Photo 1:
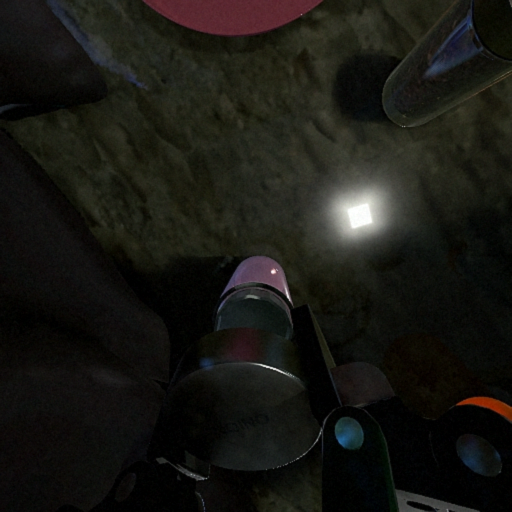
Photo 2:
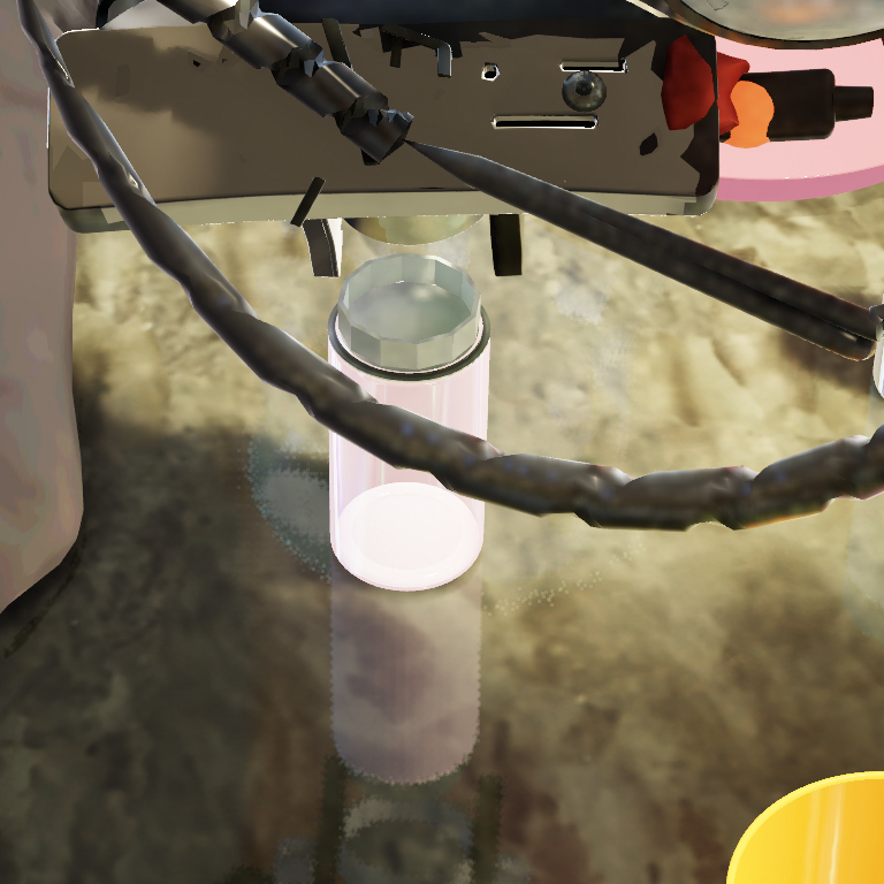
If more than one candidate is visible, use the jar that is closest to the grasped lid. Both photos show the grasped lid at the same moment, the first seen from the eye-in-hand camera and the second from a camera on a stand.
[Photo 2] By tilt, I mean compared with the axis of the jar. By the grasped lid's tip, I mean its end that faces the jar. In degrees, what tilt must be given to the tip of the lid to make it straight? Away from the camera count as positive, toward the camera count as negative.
-10°

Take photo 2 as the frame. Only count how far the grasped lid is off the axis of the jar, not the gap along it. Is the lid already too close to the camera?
No

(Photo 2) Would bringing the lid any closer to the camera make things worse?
No

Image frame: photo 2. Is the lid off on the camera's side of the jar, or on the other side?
the other side

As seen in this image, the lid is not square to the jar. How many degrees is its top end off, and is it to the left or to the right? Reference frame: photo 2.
5 degrees, to the left

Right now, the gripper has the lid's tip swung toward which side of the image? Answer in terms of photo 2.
Right

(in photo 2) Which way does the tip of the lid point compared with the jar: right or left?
Right

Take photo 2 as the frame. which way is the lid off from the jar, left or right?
right

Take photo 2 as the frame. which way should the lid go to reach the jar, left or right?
left

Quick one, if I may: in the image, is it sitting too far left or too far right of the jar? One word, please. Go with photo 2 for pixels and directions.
right
